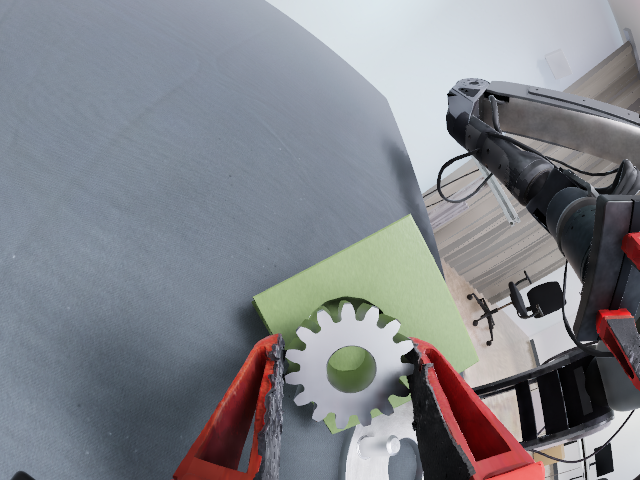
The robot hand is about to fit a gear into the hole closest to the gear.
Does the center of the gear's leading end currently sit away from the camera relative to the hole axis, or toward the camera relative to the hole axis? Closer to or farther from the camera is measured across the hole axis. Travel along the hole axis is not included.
Toward

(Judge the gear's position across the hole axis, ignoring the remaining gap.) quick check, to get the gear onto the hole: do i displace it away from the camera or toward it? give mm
away from the camera, 2.3 mm

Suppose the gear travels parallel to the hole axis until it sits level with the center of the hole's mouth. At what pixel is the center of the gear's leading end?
(346, 336)

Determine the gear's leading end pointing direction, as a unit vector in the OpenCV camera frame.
[0.02, 0.18, 0.98]

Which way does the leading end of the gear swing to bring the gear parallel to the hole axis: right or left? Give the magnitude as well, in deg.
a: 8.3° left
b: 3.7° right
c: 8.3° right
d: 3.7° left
b

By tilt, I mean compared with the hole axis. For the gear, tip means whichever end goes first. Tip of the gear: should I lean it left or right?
Right.

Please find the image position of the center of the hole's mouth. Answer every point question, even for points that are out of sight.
(347, 341)

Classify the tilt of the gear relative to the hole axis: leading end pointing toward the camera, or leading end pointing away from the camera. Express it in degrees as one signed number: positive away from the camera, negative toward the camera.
+7.0

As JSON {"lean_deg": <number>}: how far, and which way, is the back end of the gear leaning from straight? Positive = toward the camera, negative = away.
{"lean_deg": 7.0}

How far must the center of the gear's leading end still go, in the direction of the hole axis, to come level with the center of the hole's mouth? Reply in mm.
24.8 mm

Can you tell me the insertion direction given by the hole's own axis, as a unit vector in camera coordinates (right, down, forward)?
[0.09, 0.05, 0.99]

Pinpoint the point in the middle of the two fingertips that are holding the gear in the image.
(347, 353)

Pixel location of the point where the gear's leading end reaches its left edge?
(292, 354)

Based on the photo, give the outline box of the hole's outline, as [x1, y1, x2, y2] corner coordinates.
[302, 296, 392, 381]

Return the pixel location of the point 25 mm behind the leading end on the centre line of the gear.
(351, 369)

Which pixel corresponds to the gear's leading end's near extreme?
(344, 300)

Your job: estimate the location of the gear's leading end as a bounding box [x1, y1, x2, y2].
[292, 300, 398, 402]

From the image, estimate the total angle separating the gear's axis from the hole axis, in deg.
8.0°
